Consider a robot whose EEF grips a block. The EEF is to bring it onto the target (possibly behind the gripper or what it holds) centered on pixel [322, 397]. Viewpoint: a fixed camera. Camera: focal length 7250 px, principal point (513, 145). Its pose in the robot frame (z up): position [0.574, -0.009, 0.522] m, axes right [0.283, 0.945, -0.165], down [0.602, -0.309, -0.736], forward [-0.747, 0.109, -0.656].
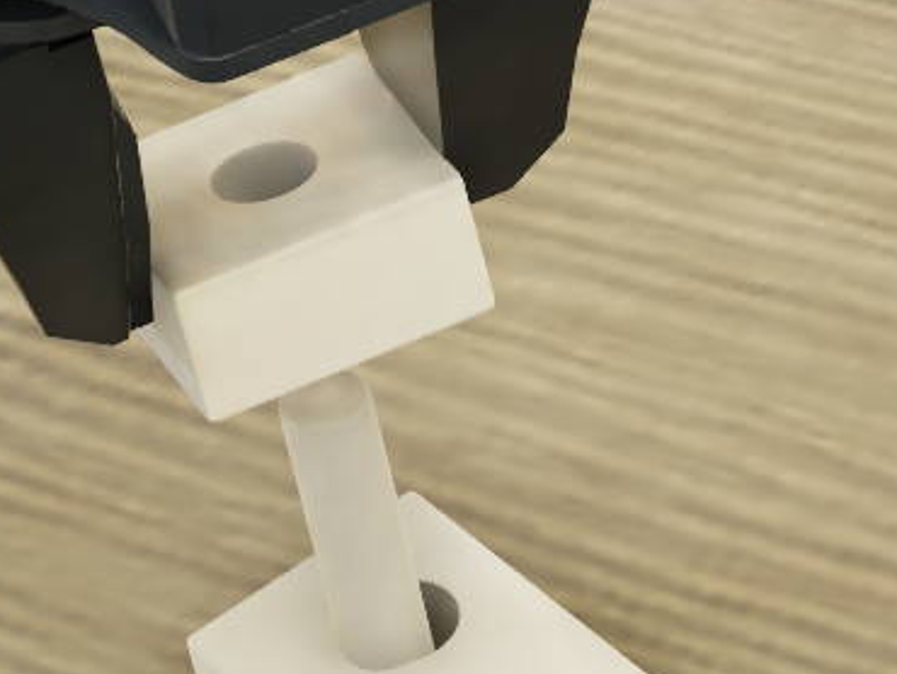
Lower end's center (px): (302, 301)
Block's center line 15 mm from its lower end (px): (265, 170)
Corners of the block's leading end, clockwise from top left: (107, 295), (392, 179), (502, 308), (209, 430)
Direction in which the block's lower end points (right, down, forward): [0.22, 0.83, 0.51]
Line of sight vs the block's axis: 59°
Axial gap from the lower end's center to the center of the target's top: 16.2 mm
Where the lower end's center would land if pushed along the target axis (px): (333, 422)
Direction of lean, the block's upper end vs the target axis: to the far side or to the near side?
Far side
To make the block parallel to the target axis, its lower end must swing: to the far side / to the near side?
Far side
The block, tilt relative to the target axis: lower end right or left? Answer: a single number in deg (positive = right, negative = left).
1
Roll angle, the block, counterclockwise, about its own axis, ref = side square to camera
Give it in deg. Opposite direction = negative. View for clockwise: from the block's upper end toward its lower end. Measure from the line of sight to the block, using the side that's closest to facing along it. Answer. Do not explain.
12
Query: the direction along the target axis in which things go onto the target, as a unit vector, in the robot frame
[0.00, 0.00, -1.00]
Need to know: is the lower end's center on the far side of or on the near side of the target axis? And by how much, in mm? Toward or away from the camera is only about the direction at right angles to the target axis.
Near side, 3.9 mm
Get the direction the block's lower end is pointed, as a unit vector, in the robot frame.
[0.18, 0.01, -0.98]
